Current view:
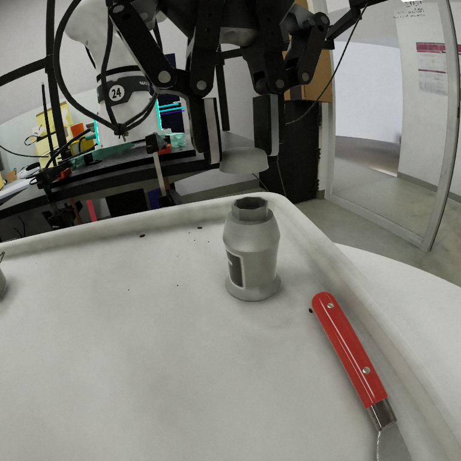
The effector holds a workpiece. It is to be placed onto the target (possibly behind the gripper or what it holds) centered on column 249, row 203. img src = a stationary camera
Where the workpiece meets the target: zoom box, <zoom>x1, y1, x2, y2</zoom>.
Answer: <zoom>210, 140, 310, 240</zoom>
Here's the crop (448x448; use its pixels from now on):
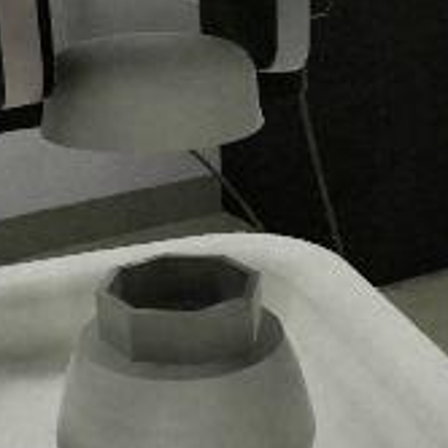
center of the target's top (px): [178, 282]
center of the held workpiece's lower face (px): [151, 122]
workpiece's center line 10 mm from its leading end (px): [147, 50]
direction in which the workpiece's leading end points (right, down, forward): [0.07, 0.87, 0.50]
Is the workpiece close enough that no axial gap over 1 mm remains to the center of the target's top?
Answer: no
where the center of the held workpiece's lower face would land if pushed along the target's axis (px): [161, 283]
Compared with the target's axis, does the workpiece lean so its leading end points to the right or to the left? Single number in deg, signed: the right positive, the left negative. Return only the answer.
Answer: -0.7
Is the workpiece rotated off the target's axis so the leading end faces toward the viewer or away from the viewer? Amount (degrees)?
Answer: away, 0.3°
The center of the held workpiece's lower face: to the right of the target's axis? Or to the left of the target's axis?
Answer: left
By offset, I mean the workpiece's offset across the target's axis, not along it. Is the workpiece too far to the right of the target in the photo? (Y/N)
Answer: N
